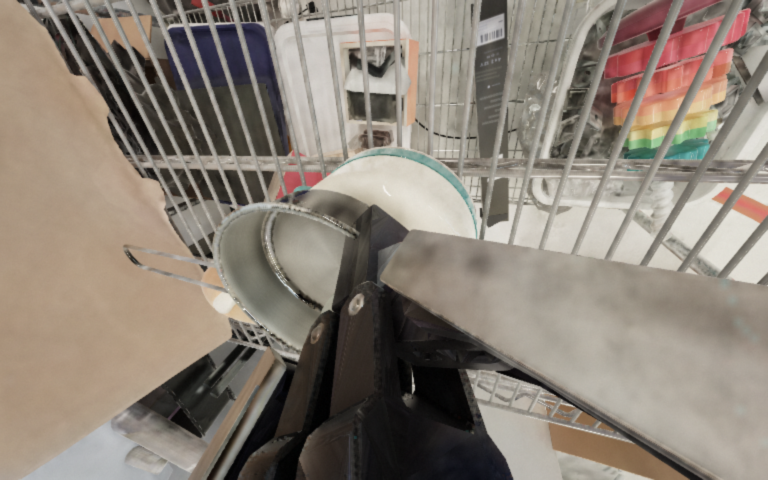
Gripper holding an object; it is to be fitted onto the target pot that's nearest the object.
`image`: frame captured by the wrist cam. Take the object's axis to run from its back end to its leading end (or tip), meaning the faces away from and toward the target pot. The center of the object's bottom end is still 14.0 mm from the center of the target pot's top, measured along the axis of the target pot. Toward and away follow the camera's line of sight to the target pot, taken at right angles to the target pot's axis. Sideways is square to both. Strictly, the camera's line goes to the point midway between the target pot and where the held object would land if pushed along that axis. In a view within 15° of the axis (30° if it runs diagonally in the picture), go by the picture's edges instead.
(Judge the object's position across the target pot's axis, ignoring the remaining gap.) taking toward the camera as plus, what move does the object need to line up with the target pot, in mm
-10 mm

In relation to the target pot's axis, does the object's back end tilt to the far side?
Yes

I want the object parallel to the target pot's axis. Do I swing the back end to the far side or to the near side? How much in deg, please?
Near side, 3°

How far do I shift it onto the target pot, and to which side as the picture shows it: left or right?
18 mm to the right

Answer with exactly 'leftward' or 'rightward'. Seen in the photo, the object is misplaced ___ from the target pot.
leftward

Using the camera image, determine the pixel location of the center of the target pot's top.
(370, 276)

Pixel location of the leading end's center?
(340, 264)

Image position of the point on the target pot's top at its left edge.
(290, 230)

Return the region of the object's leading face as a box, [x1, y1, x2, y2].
[267, 188, 420, 319]

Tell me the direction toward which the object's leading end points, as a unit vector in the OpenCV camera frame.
[0.30, -0.56, 0.78]

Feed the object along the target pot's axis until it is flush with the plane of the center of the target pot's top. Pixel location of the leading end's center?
(350, 250)
